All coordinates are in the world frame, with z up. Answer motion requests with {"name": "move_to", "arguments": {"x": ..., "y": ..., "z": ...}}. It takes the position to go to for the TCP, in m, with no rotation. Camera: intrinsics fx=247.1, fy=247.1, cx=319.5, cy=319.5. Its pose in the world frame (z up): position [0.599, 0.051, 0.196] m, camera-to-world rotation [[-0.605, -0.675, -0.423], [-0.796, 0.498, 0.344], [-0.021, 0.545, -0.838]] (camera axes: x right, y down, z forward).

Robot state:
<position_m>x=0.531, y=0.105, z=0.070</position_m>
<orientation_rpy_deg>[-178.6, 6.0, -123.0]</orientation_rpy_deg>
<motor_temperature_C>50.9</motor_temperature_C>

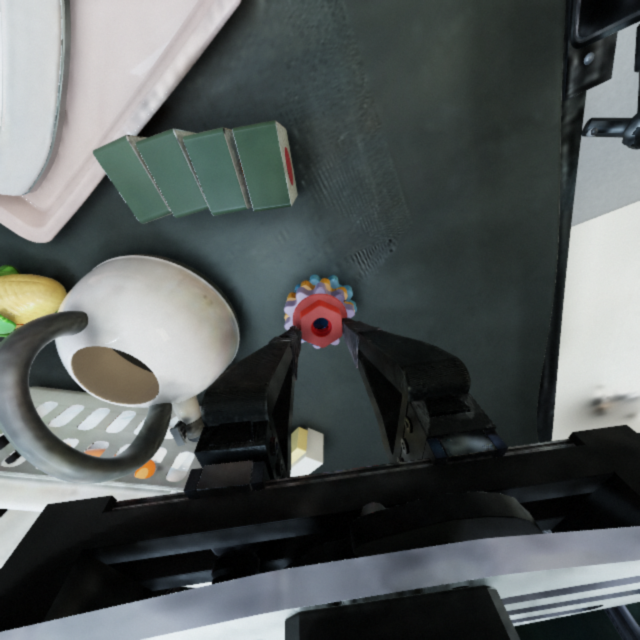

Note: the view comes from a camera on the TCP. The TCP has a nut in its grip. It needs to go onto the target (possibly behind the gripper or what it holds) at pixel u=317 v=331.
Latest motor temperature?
50.9 C

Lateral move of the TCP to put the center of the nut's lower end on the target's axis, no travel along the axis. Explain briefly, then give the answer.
Now at x=0.531, y=0.105, z=0.070
Move by x=-0.010, y=0.010, z=0.000
x: 0.531 - 0.010 = 0.521
y: 0.105 + 0.010 = 0.115
z: 0.070 + 0.000 = 0.070
=> {"name": "move_to", "arguments": {"x": 0.521, "y": 0.115, "z": 0.070}}
